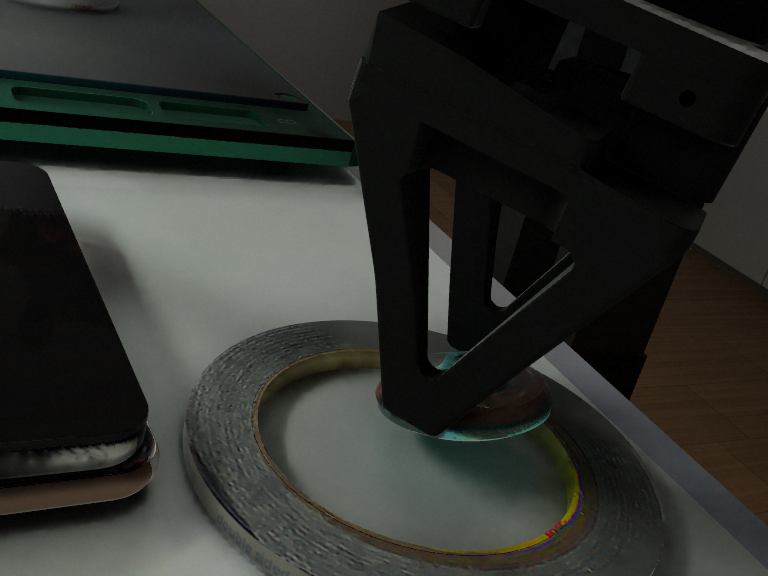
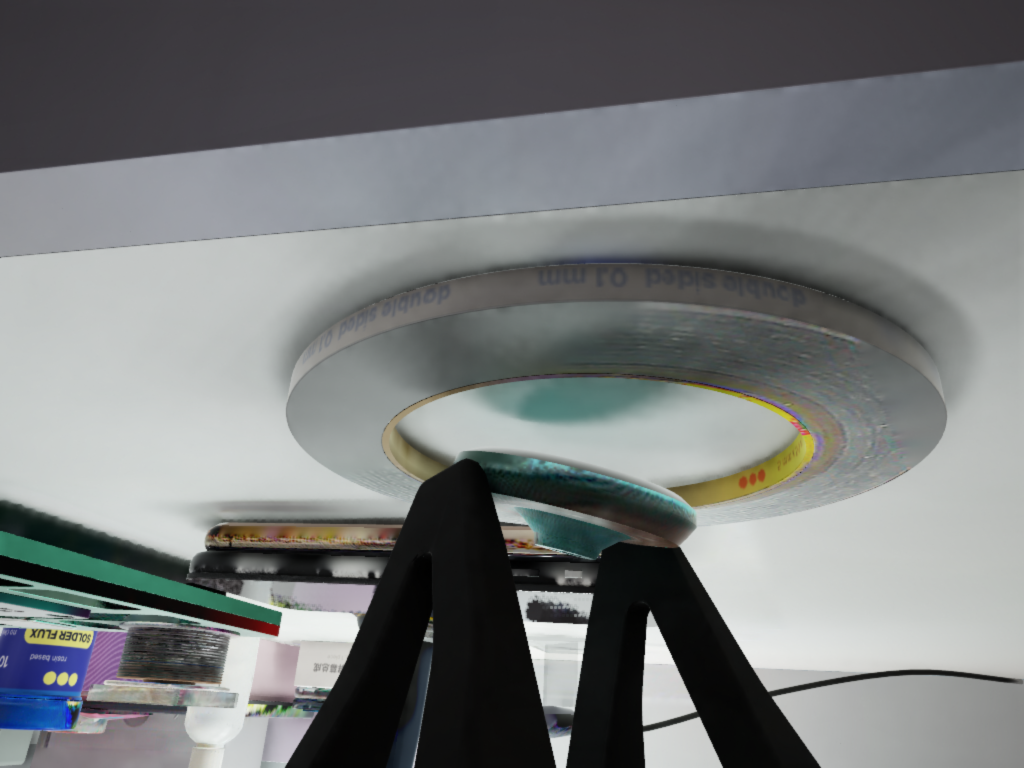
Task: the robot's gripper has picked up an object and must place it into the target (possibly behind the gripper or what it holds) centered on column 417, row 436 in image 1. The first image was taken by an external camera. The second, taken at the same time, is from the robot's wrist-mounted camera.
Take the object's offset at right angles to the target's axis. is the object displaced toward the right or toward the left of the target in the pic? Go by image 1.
toward the right

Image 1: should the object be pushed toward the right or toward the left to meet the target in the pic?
toward the left

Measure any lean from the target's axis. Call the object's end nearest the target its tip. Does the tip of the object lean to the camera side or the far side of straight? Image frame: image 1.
It leans to the camera side, by 6°.

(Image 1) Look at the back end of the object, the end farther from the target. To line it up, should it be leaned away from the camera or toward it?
Toward it

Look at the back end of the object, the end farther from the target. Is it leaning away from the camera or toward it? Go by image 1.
Away

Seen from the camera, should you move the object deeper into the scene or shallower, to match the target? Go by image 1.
Shallower

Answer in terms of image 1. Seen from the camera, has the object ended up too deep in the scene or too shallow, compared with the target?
Too deep

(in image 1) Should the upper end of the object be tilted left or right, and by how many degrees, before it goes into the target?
Right, 14 degrees

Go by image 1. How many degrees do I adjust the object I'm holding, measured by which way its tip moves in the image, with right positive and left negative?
-14°
